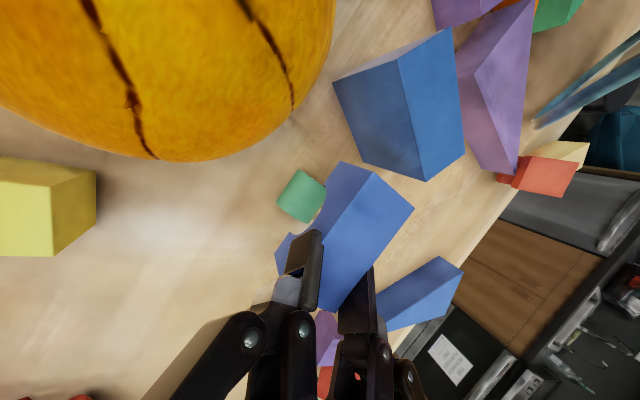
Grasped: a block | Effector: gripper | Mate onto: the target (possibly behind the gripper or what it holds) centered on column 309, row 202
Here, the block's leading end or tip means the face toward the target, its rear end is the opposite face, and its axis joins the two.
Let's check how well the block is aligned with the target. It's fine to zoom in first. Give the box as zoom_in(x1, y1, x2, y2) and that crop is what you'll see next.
zoom_in(260, 130, 430, 300)
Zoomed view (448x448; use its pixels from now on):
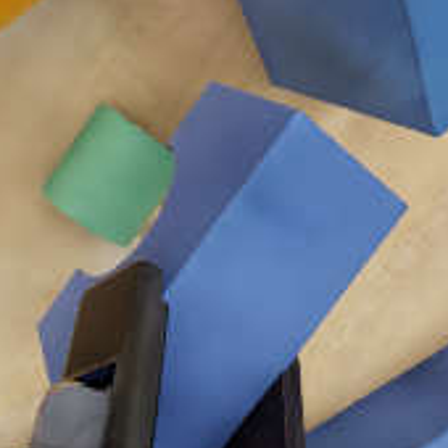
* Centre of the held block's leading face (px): (175, 238)
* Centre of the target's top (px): (131, 191)
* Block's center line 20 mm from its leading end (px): (206, 273)
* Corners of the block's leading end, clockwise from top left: (210, 78), (305, 157), (145, 375), (34, 326)
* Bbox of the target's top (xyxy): [86, 141, 175, 243]
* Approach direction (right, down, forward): [-0.37, -0.34, 0.86]
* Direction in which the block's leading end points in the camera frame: [-0.33, -0.31, 0.89]
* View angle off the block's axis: 32.3°
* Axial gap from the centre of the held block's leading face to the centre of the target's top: 34.4 mm
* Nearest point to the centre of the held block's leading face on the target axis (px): (175, 237)
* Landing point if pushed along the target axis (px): (131, 192)
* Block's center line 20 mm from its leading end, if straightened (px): (210, 275)
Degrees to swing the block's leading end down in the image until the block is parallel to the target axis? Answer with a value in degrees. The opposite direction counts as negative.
-1.8
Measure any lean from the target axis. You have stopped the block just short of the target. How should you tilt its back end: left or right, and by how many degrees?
Right, 2.9°
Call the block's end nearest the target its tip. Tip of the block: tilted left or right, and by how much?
Right by 2.9°
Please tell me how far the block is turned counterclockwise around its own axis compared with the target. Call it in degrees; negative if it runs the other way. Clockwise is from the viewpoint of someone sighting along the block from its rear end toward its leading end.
-0.7
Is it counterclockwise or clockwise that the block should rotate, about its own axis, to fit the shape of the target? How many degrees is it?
0.7° counterclockwise
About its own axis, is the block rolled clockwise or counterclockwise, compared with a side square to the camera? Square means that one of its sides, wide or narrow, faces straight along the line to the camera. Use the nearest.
Counterclockwise
